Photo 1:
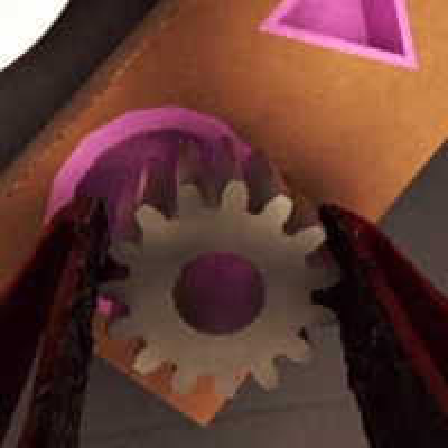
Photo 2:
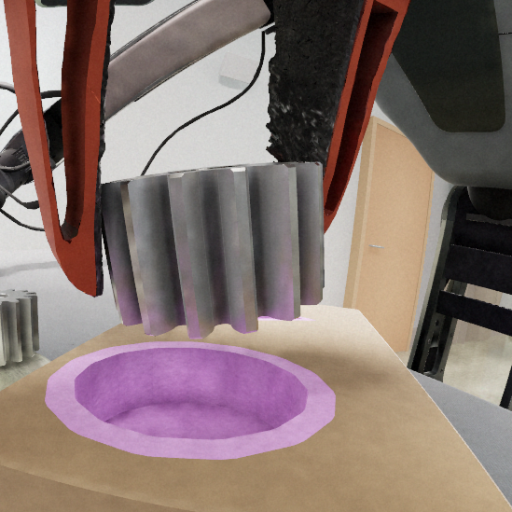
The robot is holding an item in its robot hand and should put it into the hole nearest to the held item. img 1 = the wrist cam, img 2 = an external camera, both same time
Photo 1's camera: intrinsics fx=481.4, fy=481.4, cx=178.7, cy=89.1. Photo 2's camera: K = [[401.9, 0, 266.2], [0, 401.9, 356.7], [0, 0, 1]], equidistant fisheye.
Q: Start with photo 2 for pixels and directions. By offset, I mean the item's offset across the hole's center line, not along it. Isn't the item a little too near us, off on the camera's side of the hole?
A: No

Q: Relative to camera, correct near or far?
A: Near

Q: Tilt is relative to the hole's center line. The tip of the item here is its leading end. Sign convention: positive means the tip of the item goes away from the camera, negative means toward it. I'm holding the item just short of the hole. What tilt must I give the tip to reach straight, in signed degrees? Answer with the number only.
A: -10

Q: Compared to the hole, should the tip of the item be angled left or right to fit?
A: Left.

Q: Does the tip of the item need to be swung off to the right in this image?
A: No.

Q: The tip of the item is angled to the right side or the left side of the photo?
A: It is angled to the right side.

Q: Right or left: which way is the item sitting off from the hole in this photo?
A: right

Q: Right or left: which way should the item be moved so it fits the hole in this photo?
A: left
